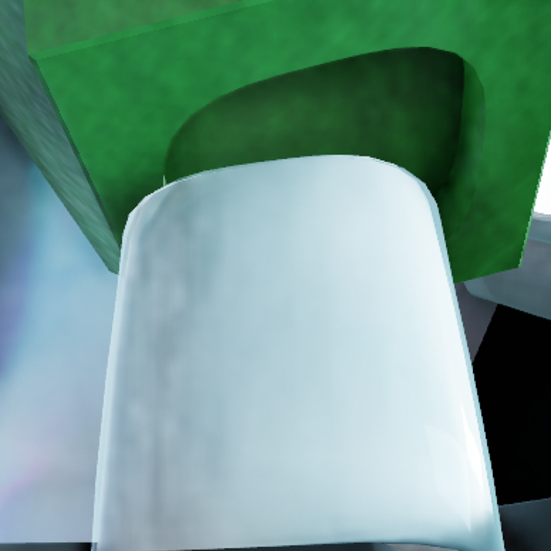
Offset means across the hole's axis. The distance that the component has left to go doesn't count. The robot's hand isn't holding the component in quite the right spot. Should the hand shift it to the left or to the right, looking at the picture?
It should shift it to the right.

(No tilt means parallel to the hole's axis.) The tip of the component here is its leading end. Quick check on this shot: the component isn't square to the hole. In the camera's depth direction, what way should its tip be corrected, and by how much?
Toward the camera, 8°

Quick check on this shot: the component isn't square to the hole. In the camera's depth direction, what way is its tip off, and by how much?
Away from the camera, 8°

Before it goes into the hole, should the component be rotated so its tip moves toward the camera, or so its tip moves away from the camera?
It should be rotated so its tip moves toward the camera.

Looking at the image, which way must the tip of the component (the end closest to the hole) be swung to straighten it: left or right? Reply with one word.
left

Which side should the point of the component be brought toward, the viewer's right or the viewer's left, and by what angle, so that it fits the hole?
The viewer's left, 9°

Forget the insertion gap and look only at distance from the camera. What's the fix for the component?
Move it toward the camera.
